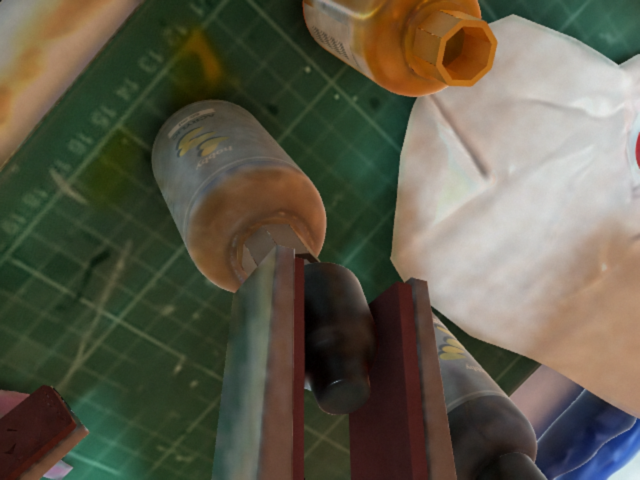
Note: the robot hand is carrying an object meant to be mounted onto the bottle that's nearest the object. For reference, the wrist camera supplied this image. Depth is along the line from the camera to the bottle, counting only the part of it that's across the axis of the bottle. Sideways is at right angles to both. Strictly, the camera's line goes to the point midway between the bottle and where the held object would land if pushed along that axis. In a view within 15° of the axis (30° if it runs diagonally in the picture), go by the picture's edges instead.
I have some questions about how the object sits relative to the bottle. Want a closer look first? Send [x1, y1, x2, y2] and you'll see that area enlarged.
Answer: [220, 180, 470, 430]
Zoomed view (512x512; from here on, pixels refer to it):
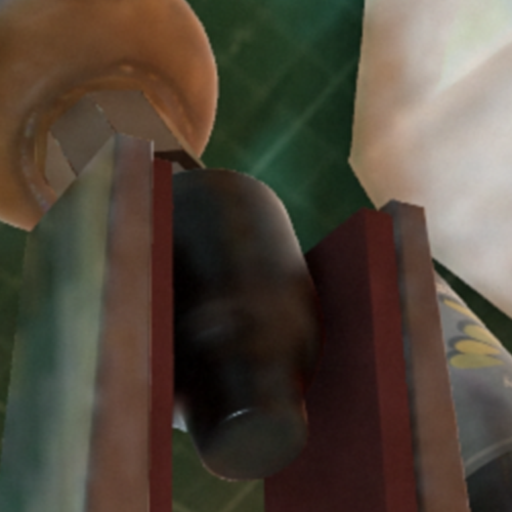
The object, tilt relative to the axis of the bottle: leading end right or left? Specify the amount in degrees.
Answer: 12° right
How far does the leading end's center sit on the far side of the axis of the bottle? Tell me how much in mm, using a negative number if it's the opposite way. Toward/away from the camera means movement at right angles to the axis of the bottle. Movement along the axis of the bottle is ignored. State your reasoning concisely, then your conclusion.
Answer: Leading end at (194,242), bottle at (150,212)
Gap along the axis ≈ 4.9 mm
Pushed straight on, it lands at (177,218)
Its miss has a component of 20.1 px farther from the camera
Scale that way ≈ 7.91 px/mm
Offset = 20.1 / 7.91 = 2.5 mm
Final answer: 2.5
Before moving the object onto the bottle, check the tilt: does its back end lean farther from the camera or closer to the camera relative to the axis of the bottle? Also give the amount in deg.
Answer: 3° farther
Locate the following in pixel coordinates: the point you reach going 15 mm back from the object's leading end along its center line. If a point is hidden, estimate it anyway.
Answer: (225,348)
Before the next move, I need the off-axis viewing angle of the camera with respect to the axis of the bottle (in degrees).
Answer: 36
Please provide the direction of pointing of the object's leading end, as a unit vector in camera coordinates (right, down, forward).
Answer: [-0.20, -0.58, 0.79]
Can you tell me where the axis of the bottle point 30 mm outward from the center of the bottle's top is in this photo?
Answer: (263,387)
